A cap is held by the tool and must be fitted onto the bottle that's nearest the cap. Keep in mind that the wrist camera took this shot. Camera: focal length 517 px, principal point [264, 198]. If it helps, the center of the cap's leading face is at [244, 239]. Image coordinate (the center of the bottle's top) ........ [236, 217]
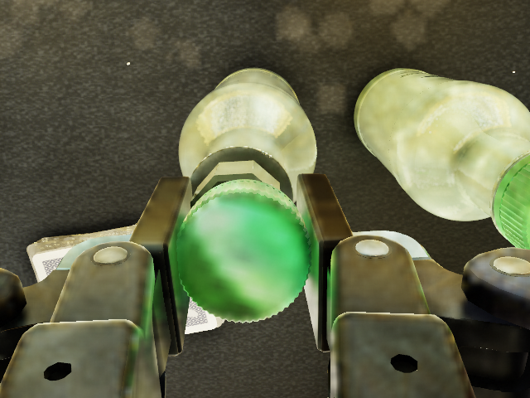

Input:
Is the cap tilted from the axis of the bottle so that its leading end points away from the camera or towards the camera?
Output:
Away
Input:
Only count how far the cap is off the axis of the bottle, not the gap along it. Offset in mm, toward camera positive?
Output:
-3.4 mm
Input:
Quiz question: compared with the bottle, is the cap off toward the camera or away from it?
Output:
Away from it
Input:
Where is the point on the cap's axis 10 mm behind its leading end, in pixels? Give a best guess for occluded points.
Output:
[243, 251]
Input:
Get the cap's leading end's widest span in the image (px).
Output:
121
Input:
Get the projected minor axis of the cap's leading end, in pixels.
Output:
118
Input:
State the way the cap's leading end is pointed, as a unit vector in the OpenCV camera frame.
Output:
[-0.02, -0.15, 0.99]
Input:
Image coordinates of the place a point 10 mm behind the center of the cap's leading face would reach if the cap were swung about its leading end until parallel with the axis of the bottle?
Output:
[242, 258]
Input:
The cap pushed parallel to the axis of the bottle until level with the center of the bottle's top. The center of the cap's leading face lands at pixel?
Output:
[245, 233]
